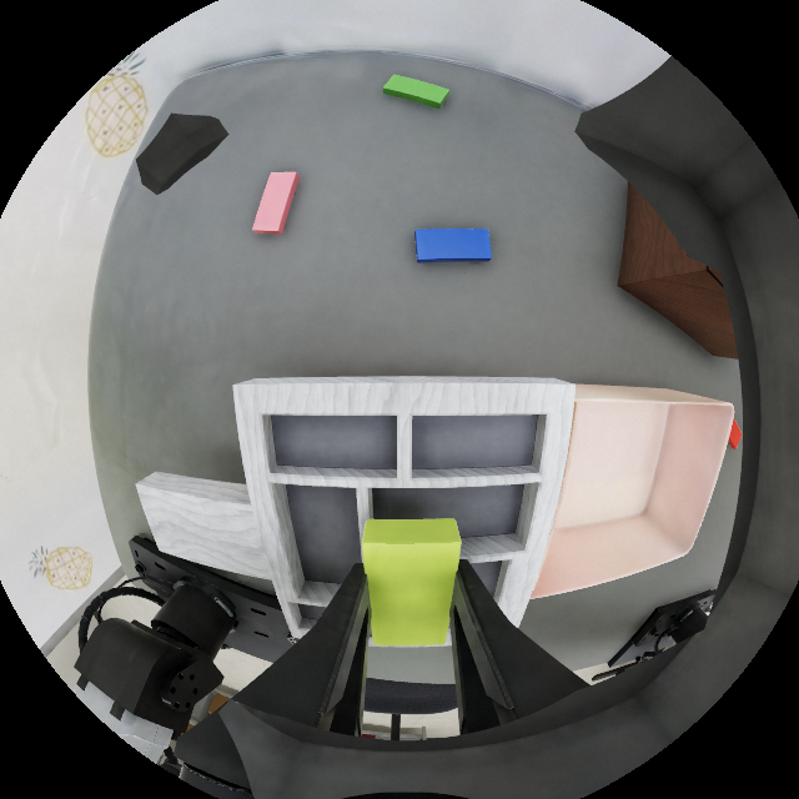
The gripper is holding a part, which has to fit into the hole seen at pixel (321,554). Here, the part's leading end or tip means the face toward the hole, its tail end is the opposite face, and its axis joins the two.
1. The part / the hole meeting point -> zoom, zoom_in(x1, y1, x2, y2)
zoom_in(240, 379, 660, 799)
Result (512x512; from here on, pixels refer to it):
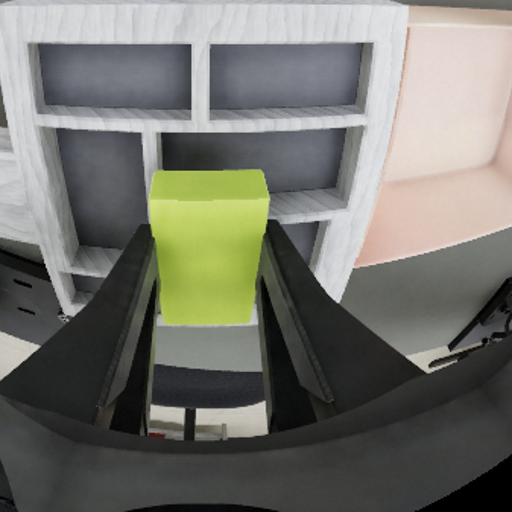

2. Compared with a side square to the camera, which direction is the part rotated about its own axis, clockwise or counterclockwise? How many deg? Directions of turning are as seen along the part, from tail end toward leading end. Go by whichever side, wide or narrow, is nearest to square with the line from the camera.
1 degree clockwise

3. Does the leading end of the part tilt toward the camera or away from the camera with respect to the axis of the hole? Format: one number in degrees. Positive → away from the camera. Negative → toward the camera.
-2

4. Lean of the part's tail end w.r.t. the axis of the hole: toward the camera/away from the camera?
away

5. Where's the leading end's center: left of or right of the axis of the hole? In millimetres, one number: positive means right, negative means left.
34.6
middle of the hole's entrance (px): (99, 212)
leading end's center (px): (207, 244)
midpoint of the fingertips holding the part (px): (208, 234)
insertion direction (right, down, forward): [0.01, -0.19, 0.98]
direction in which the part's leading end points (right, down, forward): [0.01, -0.22, 0.98]
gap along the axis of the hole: 7.3 mm
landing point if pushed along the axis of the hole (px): (206, 228)
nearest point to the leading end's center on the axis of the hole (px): (93, 227)
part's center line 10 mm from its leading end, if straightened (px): (207, 267)
